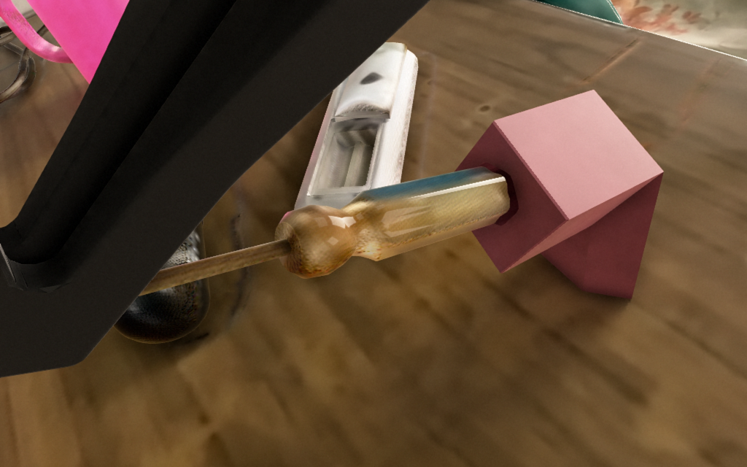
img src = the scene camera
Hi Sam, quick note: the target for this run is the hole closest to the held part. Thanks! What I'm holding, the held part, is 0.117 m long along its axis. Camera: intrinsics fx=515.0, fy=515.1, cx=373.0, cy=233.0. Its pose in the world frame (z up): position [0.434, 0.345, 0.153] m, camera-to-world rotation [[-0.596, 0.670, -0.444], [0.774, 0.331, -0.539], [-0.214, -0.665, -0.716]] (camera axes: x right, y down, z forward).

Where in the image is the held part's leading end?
x=494, y=193

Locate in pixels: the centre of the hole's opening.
x=492, y=194

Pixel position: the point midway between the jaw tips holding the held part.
x=2, y=356

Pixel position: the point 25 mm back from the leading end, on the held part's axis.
x=418, y=213

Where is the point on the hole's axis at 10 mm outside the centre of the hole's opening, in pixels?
x=462, y=206

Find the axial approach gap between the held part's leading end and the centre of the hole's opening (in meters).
0.001

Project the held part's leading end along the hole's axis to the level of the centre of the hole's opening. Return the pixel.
x=498, y=191

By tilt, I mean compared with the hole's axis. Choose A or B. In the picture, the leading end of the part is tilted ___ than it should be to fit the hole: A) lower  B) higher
A

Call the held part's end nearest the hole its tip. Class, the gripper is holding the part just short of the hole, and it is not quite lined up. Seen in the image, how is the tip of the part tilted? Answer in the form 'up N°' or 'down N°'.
down 5°

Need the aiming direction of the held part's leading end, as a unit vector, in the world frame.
[-0.87, 0.20, -0.45]

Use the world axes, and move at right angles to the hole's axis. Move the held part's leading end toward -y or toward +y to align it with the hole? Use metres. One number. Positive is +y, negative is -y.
-0.002

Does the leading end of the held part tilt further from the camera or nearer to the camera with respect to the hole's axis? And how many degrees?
7 degrees further

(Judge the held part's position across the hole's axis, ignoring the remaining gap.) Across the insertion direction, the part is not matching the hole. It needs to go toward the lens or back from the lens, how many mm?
Back from the lens, 2 mm.

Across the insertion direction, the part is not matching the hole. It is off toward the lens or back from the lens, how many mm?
Toward the lens, 2 mm.

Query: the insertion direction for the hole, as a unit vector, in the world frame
[-0.92, 0.24, -0.32]
